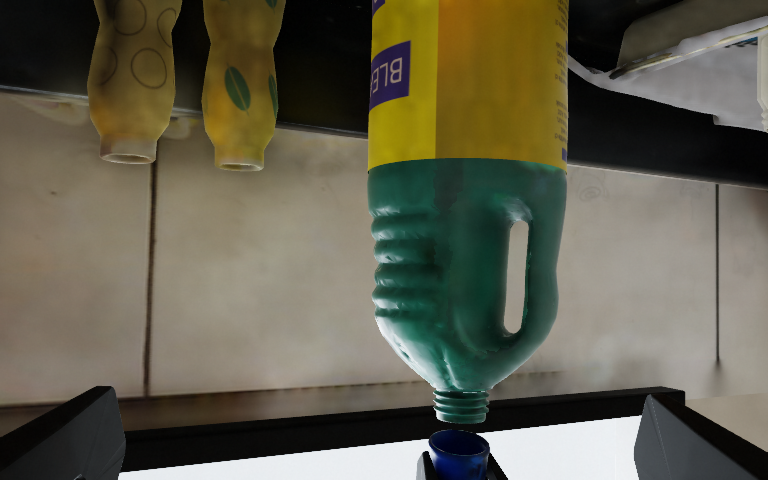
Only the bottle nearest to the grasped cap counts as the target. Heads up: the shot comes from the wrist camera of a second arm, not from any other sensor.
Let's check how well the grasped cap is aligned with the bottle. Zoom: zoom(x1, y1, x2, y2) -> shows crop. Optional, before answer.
zoom(410, 360, 530, 480)
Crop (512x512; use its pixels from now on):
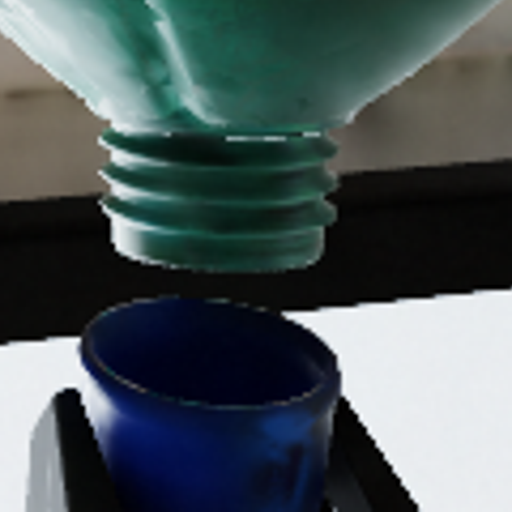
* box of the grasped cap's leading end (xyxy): [78, 295, 342, 413]
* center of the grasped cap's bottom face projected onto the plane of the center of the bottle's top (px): (211, 245)
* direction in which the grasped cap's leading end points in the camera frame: [0.06, -0.99, -0.14]
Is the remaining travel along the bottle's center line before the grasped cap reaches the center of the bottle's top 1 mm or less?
no
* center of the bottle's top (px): (217, 249)
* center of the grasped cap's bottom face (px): (209, 351)
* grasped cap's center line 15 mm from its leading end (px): (201, 458)
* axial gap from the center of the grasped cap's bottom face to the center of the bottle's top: 13.8 mm
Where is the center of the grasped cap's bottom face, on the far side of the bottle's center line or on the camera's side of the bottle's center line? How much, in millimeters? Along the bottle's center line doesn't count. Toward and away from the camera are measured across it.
Hard to tell from this view: somewhere between 7.0 mm to the camera's side and 5.0 mm to the far side. I'd look again from closer, or from another side.
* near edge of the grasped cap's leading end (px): (207, 411)
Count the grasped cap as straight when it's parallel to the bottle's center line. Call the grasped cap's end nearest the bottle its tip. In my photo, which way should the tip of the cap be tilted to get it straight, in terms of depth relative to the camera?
Away from the camera
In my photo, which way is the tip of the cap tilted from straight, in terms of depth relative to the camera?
Toward the camera
